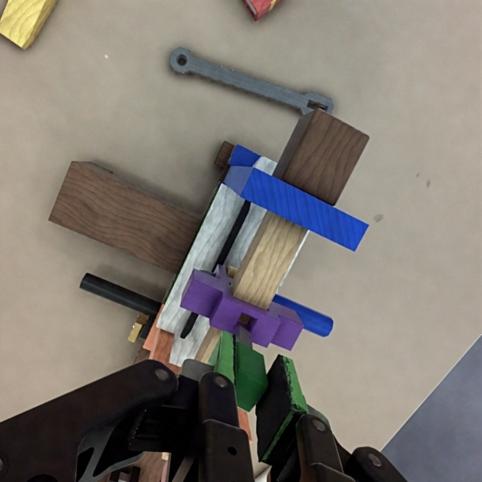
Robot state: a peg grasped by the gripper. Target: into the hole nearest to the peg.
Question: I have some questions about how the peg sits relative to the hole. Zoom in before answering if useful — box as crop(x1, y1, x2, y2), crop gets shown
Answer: crop(180, 290, 280, 390)
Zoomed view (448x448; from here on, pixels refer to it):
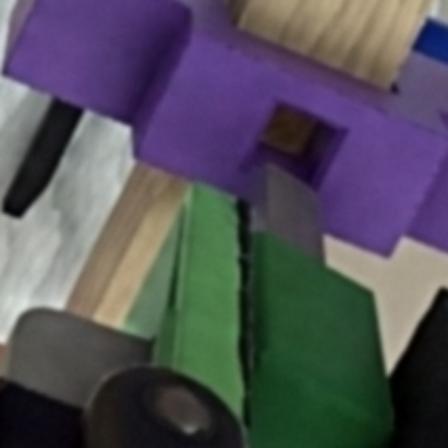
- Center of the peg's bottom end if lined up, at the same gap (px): [296, 161]
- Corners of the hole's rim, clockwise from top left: [276, 103], [343, 130], [311, 194], [243, 167]
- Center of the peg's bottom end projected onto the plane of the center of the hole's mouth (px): [271, 175]
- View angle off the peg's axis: 27°
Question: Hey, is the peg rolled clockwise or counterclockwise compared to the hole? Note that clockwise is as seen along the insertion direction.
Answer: Clockwise
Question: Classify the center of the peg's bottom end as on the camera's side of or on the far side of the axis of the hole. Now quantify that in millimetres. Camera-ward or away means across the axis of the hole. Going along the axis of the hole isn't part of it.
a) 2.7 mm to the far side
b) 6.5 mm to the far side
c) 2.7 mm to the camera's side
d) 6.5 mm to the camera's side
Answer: a
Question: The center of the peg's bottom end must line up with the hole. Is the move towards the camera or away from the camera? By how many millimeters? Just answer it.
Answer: 2.7 mm towards
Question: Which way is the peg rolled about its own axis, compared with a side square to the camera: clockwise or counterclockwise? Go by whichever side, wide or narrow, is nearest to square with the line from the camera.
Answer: Clockwise
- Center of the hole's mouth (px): [293, 149]
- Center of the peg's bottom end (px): [274, 187]
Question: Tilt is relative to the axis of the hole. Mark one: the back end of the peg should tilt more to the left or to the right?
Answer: right
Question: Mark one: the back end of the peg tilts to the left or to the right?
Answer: left
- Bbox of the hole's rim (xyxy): [243, 103, 343, 194]
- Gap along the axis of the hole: 3.4 mm
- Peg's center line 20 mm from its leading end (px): [277, 273]
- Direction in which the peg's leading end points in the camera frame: [-0.02, -0.22, 0.97]
